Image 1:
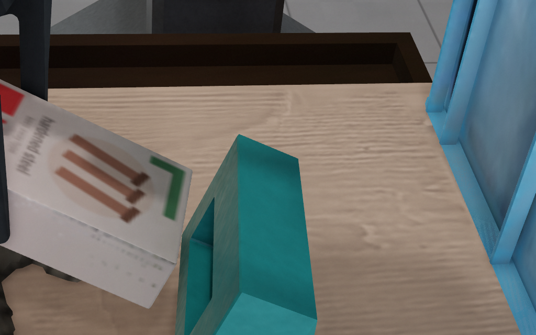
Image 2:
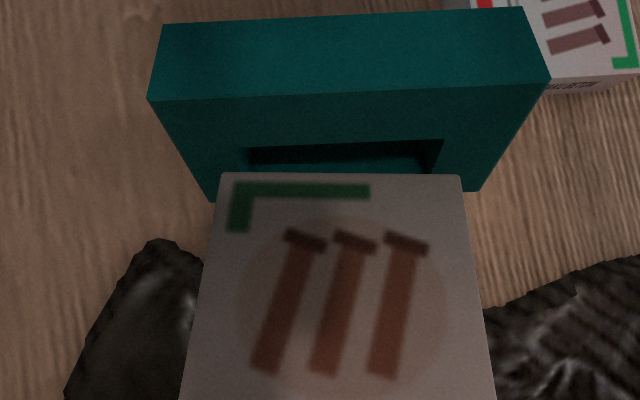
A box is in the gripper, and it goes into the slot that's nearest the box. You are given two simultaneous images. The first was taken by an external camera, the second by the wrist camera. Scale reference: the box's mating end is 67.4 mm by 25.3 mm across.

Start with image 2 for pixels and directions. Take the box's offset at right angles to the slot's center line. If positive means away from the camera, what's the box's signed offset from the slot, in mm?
-9 mm
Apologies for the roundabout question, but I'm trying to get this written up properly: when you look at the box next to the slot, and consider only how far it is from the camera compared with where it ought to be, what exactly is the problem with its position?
It's too close to the camera
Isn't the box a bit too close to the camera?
Yes
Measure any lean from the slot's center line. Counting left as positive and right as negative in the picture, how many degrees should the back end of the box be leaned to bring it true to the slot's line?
-3°
